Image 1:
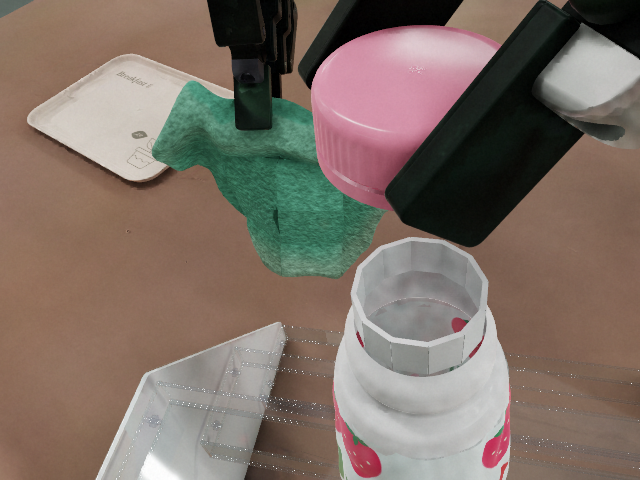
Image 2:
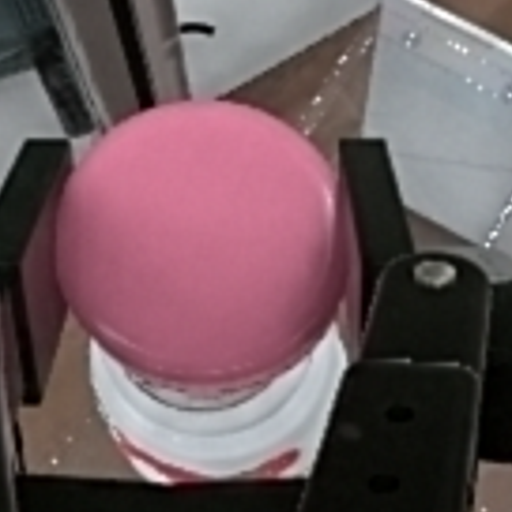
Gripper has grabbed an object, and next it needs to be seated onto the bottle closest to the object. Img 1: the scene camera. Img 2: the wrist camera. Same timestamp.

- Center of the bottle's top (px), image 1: (418, 287)
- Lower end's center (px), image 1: (414, 143)
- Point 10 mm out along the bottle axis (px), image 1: (418, 262)
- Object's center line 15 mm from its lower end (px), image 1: (416, 78)
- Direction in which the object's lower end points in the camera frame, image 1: [0.09, 0.68, 0.73]
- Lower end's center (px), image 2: (207, 259)
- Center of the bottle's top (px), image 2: (196, 308)
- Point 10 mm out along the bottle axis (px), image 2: (192, 296)
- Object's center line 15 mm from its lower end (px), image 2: (200, 236)
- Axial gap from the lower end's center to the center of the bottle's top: 42.5 mm
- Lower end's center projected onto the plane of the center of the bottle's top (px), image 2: (224, 317)
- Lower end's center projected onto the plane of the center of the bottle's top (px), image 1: (416, 271)
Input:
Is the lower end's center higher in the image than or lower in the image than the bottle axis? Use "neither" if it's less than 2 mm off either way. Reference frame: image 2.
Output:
neither
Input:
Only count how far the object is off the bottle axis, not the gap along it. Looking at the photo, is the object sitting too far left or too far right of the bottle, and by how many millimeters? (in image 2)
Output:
Too far right, 4.9 mm
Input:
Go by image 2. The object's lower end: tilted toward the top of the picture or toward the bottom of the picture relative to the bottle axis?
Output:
Up
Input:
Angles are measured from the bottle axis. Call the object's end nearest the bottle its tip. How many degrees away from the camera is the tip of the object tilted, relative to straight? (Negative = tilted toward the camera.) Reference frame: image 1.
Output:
-2°
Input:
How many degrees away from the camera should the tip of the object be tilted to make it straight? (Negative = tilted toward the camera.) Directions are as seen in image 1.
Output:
2°
